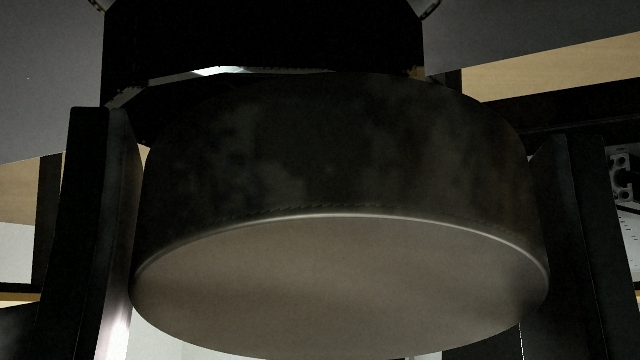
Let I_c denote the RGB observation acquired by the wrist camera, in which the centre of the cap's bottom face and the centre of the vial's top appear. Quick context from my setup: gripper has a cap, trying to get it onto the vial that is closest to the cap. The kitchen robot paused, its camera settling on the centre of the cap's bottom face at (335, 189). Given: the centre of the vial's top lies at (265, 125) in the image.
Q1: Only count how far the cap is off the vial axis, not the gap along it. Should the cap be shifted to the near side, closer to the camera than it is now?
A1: No

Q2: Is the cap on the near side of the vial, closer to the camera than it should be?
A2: Yes

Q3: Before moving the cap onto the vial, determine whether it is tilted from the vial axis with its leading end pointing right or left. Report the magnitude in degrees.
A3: 1° right

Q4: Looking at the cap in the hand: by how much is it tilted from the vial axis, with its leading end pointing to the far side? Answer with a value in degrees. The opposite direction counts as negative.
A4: 17

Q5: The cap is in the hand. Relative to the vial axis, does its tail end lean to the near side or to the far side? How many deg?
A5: 17° to the near side

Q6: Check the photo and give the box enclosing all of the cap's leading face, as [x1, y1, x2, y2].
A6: [145, 70, 526, 263]

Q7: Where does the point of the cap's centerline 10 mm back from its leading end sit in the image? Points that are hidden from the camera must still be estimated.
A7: (337, 252)

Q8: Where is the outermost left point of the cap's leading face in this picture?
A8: (147, 189)

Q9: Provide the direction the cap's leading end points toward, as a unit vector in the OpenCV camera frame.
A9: [-0.01, -0.87, 0.50]

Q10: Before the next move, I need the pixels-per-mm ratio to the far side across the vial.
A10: 2.0

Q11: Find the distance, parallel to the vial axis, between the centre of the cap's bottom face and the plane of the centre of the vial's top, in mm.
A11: 10.4 mm

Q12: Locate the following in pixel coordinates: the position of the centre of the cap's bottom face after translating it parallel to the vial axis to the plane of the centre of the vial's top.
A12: (333, 120)
